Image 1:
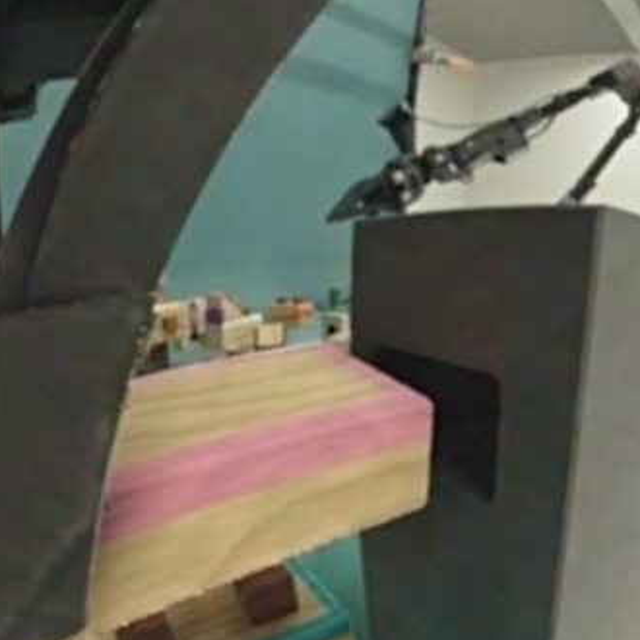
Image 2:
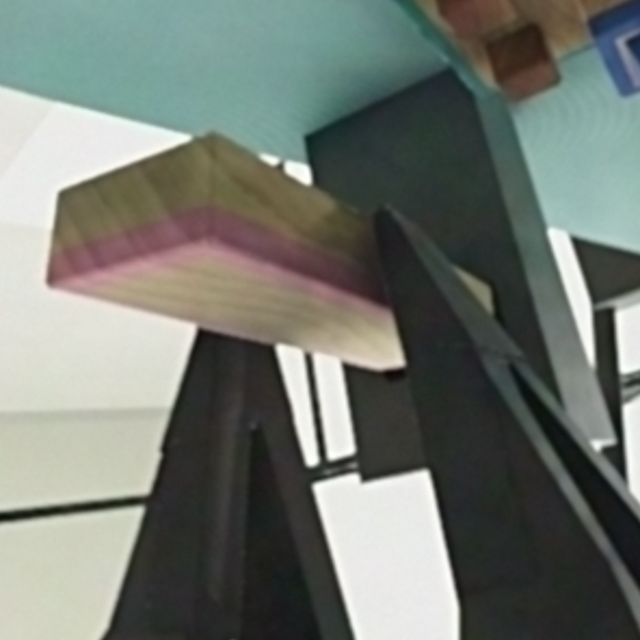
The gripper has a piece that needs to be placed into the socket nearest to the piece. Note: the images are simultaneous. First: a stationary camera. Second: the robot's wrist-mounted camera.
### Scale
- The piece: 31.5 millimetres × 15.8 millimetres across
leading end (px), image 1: (370, 414)
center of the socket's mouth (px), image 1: (423, 414)
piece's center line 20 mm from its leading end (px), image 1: (245, 448)
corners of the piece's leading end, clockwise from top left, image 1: (325, 338), (437, 399), (430, 508), (325, 425)
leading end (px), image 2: (432, 327)
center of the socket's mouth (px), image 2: (438, 331)
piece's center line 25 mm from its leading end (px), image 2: (381, 308)
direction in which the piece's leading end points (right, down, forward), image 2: [0.53, 0.31, 0.79]
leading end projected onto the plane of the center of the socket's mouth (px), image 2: (446, 332)
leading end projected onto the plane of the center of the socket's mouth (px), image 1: (416, 405)
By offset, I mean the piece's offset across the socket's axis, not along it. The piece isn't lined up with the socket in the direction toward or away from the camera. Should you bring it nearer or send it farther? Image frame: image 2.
Farther
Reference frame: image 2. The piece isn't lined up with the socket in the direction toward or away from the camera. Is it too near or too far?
Too near
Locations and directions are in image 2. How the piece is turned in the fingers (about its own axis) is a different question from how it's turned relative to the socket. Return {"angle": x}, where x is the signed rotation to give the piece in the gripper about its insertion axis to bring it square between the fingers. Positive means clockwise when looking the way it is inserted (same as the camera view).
{"angle": -7.4}
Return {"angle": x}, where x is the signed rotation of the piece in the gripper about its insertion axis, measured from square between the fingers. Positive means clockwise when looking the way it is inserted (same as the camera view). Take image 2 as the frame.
{"angle": 7.4}
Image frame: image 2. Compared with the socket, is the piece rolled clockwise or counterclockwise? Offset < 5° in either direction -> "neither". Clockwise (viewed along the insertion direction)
clockwise
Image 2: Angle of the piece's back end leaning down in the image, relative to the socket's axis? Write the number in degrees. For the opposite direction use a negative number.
-1.1
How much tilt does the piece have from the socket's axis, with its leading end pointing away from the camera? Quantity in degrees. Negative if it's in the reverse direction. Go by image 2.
-1.4
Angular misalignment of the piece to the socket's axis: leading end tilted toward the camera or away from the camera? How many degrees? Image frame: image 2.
1.4° toward
